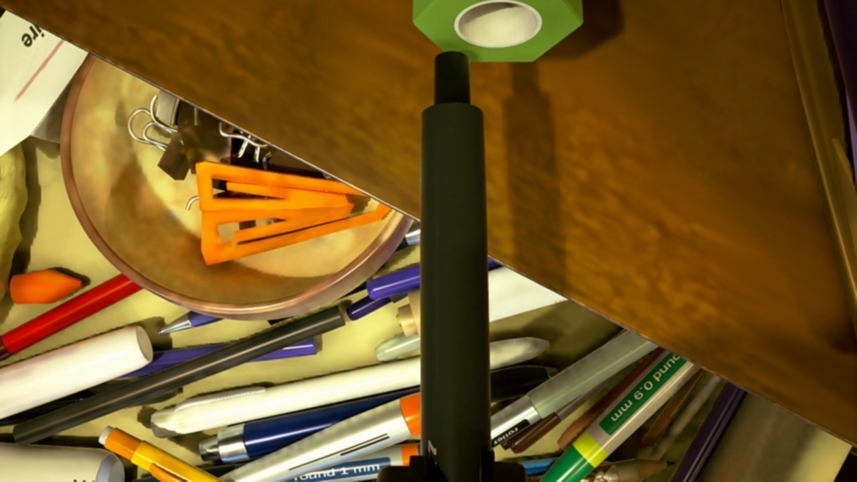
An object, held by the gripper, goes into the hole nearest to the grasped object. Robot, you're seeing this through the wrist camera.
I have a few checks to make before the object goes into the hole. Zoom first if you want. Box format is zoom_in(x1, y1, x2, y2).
zoom_in(290, 0, 610, 320)
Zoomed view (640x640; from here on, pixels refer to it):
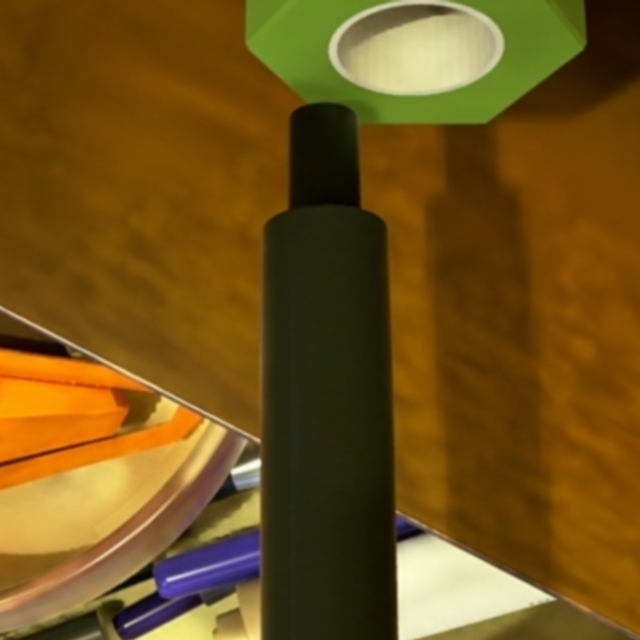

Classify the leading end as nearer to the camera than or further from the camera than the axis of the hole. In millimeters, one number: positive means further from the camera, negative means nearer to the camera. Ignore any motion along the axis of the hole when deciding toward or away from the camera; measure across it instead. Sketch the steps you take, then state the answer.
Leading end at (323, 116), hole at (416, 49)
Gap along the axis ≈ 3.2 mm
Pushed straight in, it lands at (323, 82)
Its miss has a component of 30.6 px further from the camera
Scale that way ≈ 6.5 px/mm
Offset = 30.6 / 6.5 = 4.7 mm
Final answer: 4.7

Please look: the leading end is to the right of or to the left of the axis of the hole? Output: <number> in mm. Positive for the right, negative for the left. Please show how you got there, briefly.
Leading end at (323, 116), hole at (416, 49)
Gap along the axis ≈ 3.2 mm
Pushed straight in, it lands at (323, 82)
Its miss has a component of 93.2 px to the left
Scale that way ≈ 12.05 px/mm
Offset = 93.2 / 12.05 = 7.7 mm
Final answer: -7.7
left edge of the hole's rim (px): (336, 51)
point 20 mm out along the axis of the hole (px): (421, 270)
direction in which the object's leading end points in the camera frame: [0.00, -0.97, 0.25]
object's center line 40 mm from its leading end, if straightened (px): (326, 573)
